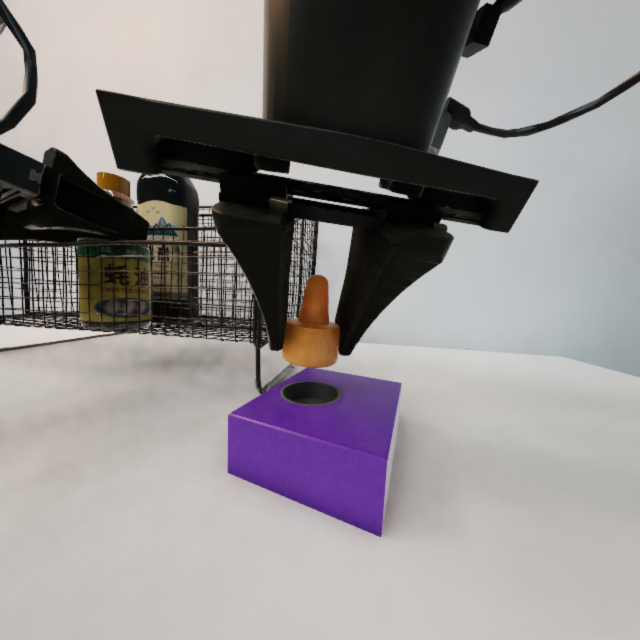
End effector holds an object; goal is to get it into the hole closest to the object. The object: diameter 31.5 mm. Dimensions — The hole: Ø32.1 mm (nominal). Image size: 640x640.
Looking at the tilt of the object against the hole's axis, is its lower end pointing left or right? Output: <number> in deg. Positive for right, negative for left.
-4
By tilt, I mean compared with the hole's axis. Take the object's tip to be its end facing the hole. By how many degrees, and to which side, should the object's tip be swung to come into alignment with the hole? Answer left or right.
4 degrees, right
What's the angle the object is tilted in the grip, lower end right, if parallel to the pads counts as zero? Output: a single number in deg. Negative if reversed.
0
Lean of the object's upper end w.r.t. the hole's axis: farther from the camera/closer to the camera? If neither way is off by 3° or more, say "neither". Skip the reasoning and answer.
closer
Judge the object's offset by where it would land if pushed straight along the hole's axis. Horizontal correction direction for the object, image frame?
right
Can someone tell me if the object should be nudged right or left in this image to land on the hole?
It should be nudged right.
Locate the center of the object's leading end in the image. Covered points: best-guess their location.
(309, 357)
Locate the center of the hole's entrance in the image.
(310, 391)
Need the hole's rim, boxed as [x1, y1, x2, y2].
[282, 381, 338, 404]
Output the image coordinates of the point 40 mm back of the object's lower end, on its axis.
(317, 286)
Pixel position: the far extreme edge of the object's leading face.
(310, 348)
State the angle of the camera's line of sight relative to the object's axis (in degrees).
71°
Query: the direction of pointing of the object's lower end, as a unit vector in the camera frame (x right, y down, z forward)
[-0.11, 0.98, 0.18]
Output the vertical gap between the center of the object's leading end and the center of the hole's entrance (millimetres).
20.9 mm
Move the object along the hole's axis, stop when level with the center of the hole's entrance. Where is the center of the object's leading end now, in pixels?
(308, 393)
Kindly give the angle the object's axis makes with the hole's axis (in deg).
6°
